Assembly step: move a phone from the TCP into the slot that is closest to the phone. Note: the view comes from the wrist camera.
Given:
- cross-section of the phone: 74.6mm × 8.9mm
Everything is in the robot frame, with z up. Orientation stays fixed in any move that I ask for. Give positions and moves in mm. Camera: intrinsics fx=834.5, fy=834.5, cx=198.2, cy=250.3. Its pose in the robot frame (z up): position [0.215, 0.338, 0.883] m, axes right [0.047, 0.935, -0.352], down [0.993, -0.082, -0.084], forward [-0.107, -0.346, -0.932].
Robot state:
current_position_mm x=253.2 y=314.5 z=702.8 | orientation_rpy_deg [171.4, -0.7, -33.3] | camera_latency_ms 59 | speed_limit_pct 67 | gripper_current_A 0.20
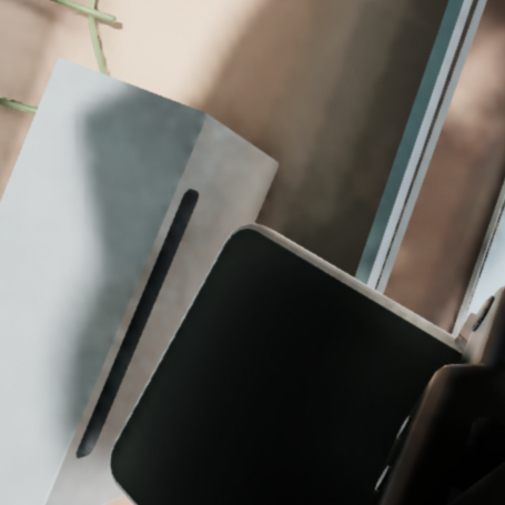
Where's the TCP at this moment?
x=253.2 y=314.5 z=702.8
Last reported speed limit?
67%
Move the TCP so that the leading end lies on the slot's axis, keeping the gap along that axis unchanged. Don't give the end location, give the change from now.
x=0.0 y=0.0 z=0.1
